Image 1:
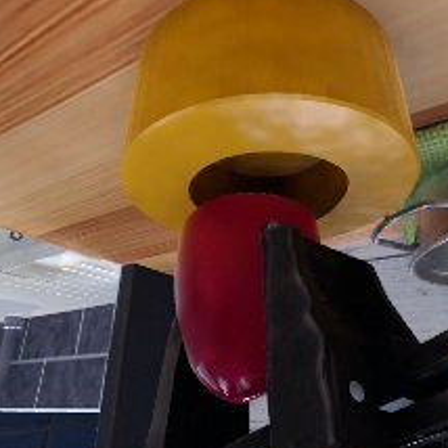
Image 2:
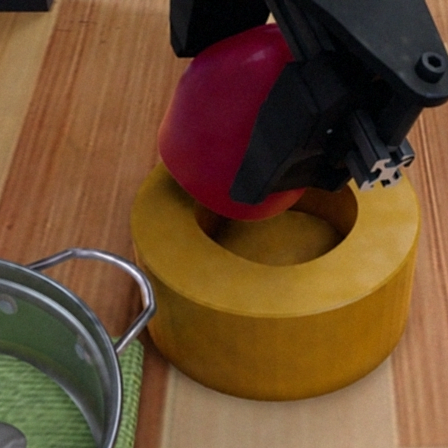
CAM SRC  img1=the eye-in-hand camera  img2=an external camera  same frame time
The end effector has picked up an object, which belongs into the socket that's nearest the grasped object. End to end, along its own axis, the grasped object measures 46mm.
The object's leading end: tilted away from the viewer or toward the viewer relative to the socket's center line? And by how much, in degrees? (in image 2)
away, 12°
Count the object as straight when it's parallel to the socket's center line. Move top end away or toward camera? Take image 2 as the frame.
away
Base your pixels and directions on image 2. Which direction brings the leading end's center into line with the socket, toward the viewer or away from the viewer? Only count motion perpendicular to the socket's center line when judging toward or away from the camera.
toward
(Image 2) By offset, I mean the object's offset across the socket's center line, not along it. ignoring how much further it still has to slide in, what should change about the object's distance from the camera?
make it closer
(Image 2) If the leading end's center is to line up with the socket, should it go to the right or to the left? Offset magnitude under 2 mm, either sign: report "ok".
right
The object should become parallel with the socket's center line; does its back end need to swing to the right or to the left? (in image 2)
left
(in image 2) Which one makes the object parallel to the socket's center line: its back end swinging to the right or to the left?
left
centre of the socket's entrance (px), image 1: (270, 197)
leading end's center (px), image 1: (251, 244)
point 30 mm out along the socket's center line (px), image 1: (273, 310)
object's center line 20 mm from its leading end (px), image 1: (252, 302)
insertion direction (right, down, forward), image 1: [-0.02, -0.90, 0.43]
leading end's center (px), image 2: (235, 156)
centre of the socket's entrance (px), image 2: (275, 208)
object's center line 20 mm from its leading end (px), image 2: (254, 106)
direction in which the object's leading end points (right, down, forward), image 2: [-0.29, 0.51, 0.81]
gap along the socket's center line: 8 mm
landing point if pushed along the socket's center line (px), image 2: (236, 177)
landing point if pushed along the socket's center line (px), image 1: (251, 221)
